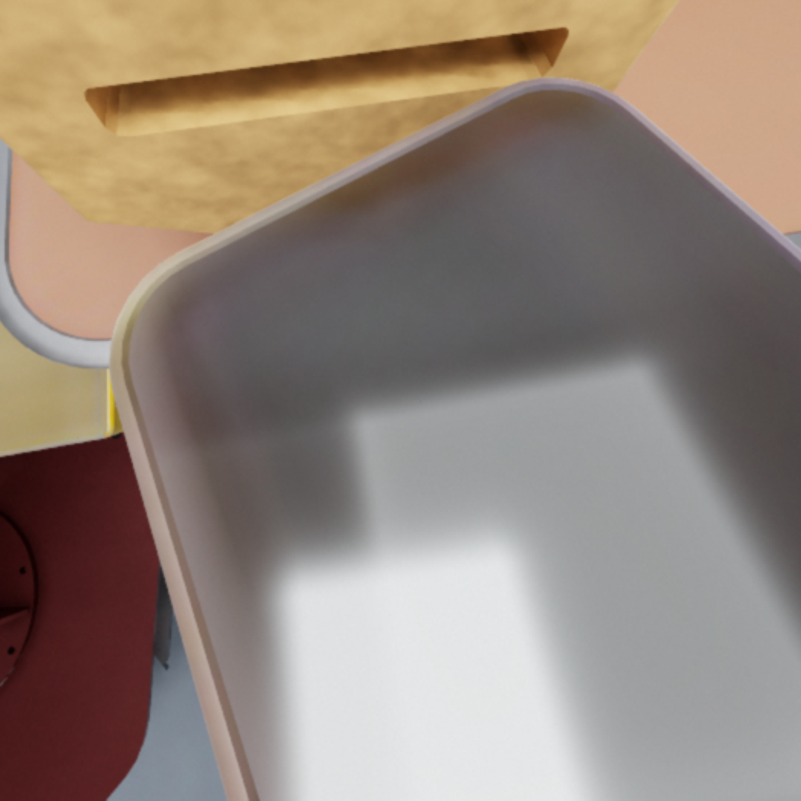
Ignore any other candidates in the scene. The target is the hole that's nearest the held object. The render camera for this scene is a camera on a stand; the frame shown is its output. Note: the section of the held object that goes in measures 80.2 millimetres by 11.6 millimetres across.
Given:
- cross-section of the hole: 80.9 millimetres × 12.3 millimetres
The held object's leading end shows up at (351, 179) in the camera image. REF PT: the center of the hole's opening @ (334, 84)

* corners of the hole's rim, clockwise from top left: (79, 89), (573, 26), (545, 80), (113, 138)
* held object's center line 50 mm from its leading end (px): (586, 526)
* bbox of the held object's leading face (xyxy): [133, 65, 535, 293]
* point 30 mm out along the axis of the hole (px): (368, 238)
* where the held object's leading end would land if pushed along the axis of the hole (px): (331, 85)
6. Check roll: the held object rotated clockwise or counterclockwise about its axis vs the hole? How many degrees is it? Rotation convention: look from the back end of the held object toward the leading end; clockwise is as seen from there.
counterclockwise, 4°
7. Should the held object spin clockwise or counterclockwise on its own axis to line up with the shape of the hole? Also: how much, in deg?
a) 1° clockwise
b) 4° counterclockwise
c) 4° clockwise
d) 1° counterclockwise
c
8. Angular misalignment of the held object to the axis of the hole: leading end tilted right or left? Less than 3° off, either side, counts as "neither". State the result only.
left
